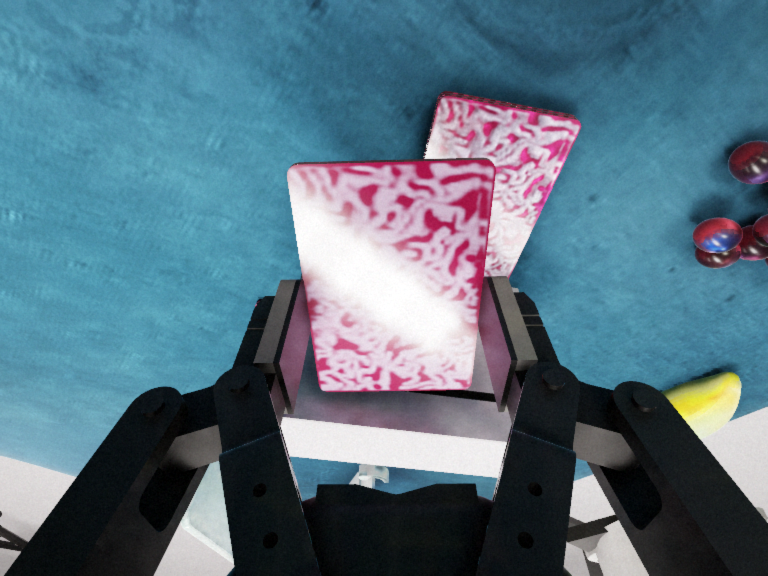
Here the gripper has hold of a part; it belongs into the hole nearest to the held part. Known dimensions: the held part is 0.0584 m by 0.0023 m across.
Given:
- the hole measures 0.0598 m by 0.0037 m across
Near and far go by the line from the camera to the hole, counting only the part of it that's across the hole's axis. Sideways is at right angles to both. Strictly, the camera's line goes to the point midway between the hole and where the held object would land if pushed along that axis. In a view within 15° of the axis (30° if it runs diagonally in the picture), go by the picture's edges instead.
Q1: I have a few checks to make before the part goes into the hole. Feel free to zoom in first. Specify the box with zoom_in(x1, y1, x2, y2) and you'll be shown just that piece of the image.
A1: zoom_in(250, 140, 640, 530)
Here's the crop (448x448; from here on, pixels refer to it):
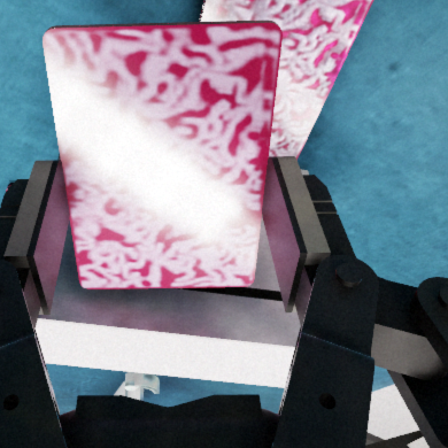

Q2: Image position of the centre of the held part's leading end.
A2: (166, 285)

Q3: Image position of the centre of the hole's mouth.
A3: (224, 289)

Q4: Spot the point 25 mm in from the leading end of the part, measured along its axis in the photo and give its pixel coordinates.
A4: (165, 228)

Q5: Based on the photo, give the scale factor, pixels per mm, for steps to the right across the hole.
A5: 2.8

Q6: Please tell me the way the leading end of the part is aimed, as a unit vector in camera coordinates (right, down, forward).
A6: [0.03, 0.84, 0.54]

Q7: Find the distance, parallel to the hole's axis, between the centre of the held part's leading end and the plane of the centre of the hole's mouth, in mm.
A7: 8.4 mm

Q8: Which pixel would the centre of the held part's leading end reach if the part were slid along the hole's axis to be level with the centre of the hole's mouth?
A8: (162, 299)

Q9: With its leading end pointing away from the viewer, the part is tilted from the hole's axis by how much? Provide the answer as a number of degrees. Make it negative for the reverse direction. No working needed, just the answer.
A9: -5

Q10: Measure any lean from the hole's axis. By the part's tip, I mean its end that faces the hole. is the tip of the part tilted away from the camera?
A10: no

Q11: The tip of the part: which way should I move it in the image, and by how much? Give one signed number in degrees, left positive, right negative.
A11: 14°

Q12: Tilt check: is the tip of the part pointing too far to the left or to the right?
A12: right

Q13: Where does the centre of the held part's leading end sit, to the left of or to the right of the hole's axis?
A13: left

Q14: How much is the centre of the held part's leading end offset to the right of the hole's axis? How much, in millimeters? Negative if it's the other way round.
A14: -19.4

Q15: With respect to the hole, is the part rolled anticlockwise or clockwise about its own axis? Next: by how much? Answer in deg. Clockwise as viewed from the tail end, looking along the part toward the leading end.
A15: 1° anticlockwise

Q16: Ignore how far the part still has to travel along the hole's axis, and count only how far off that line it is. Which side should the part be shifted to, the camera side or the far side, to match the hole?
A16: The far side, 14.8 mm.

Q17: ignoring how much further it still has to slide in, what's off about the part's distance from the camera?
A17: it's too close

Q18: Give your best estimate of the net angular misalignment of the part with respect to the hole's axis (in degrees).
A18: 14
